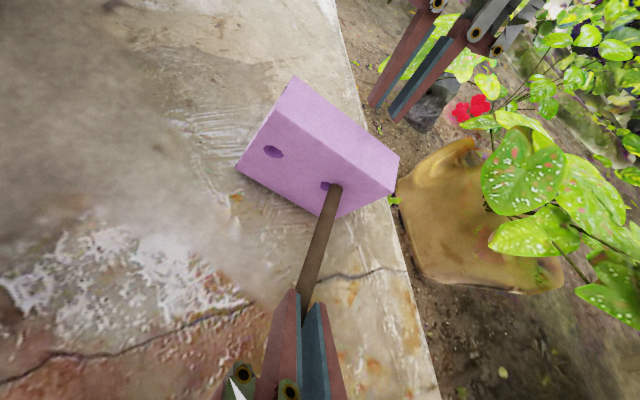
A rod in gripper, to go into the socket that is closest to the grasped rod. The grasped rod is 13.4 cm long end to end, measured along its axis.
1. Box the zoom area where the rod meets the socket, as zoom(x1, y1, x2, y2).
zoom(290, 140, 390, 240)
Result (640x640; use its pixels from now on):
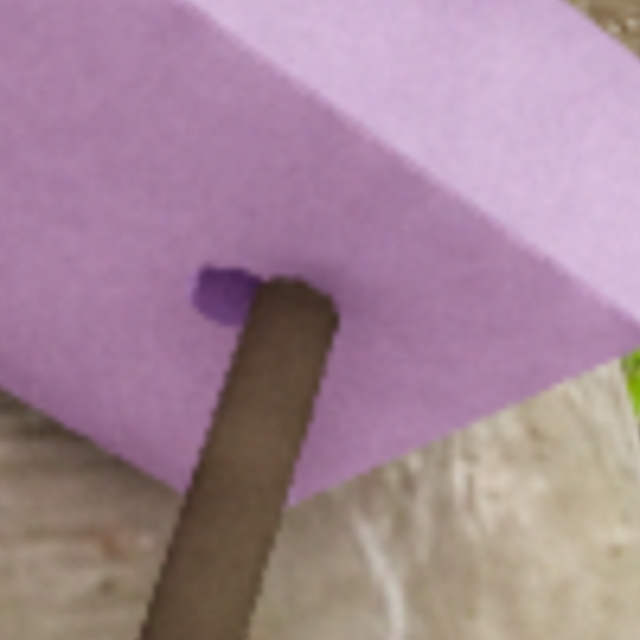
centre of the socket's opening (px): (242, 302)
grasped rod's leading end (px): (297, 304)
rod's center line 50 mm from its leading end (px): (203, 602)
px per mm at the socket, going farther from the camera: 4.0
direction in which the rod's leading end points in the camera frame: [0.26, -0.74, 0.62]
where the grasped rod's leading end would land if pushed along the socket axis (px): (299, 296)
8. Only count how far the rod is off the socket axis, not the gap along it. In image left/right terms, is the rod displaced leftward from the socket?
No
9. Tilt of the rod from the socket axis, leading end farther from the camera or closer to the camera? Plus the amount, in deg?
farther, 7.5°
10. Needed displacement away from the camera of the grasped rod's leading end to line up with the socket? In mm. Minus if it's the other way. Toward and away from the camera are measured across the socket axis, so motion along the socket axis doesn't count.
5.6
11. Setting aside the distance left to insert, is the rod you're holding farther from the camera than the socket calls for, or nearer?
Nearer
